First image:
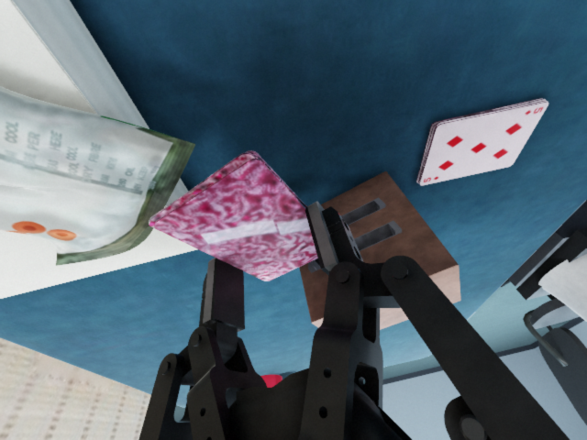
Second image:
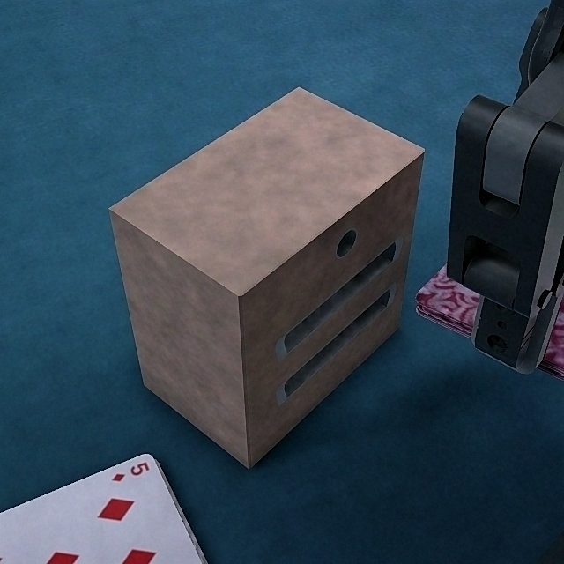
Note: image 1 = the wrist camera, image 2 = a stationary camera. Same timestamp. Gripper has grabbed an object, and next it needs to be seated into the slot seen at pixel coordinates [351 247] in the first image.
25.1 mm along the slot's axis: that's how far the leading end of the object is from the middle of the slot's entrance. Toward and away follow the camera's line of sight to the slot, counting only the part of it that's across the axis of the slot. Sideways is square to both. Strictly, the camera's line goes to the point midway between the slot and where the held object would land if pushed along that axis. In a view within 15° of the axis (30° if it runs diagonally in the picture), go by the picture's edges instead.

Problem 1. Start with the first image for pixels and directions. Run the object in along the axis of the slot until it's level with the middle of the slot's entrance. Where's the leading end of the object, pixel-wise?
(317, 277)
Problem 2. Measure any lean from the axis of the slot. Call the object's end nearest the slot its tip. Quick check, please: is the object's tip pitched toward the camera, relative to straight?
No
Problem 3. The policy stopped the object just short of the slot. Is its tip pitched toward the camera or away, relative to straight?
Its tip is pitched away from the camera.
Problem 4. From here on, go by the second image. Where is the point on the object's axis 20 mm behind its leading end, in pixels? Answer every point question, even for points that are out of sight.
(505, 281)
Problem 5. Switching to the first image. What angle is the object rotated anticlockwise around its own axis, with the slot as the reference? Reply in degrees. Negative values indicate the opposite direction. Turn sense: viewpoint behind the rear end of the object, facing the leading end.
-1
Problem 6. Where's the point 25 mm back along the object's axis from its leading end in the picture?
(280, 247)
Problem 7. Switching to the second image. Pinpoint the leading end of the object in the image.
(454, 260)
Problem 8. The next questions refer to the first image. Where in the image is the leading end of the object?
(301, 261)
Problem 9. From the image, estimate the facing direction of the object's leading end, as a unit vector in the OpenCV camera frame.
[0.51, 0.46, 0.73]
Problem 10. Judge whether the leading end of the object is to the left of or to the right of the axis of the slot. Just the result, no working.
left
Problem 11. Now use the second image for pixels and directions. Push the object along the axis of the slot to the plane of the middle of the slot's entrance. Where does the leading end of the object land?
(397, 228)
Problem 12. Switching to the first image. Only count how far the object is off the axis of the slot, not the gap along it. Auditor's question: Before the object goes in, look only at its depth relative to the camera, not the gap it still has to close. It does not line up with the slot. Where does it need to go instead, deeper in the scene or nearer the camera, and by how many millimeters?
Deeper in the scene, 1 mm
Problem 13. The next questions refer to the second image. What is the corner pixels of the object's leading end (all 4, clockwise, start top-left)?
(492, 215), (491, 227), (412, 310), (412, 297)
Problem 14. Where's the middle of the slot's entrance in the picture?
(342, 295)
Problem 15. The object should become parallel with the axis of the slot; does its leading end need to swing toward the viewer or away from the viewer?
toward
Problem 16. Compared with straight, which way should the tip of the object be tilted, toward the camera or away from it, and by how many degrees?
Toward the camera, 3°
